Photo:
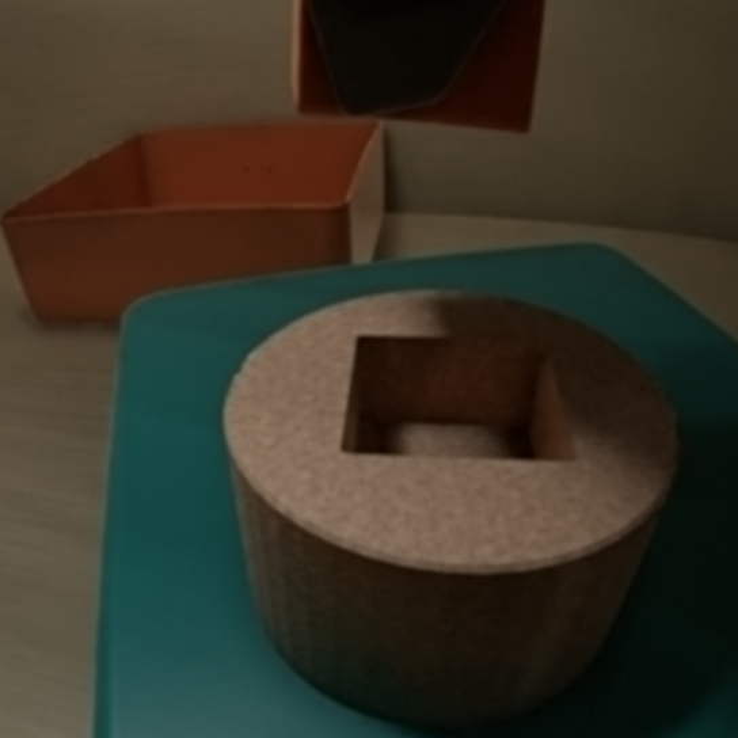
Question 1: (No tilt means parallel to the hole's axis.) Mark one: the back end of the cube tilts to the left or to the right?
right
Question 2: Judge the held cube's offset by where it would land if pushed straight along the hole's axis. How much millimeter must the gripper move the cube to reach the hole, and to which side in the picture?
8.8 mm to the right
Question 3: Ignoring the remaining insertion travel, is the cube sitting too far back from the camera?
Yes.
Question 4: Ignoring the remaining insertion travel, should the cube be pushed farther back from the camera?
No.
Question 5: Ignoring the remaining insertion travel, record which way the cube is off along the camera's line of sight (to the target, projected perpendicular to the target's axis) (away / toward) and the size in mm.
Away, 18.0 mm
